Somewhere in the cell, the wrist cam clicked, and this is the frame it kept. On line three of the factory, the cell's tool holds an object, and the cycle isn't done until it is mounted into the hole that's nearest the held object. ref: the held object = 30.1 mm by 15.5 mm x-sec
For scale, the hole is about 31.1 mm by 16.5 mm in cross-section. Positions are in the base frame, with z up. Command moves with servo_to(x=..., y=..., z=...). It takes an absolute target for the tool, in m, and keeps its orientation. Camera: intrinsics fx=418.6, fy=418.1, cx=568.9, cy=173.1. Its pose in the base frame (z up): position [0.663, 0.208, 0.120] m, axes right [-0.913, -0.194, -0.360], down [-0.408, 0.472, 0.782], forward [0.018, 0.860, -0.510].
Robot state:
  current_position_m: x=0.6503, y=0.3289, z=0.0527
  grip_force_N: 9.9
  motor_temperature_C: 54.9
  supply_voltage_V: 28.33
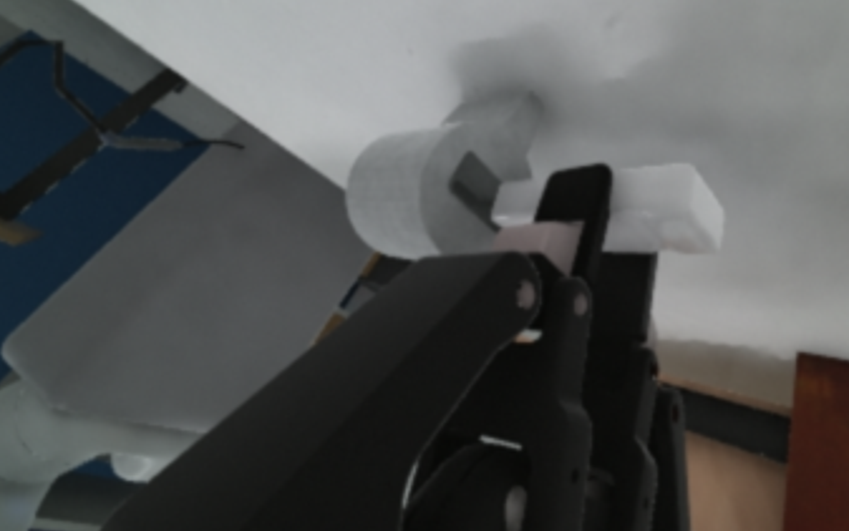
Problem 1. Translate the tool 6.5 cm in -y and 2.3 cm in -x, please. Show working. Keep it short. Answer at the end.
Now at x=0.6503, y=0.3289, z=0.0527
Move by x=-0.0230, y=-0.0650, z=0.0000
x: 0.6503 - 0.0230 = 0.6273
y: 0.3289 - 0.0650 = 0.2639
z: 0.0527 + 0.0000 = 0.0527
So: servo_to(x=0.6273, y=0.2639, z=0.0527)
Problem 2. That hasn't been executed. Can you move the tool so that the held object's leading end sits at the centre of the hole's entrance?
servo_to(x=0.6636, y=0.3196, z=0.0539)
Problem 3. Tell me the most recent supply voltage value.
28.33 V
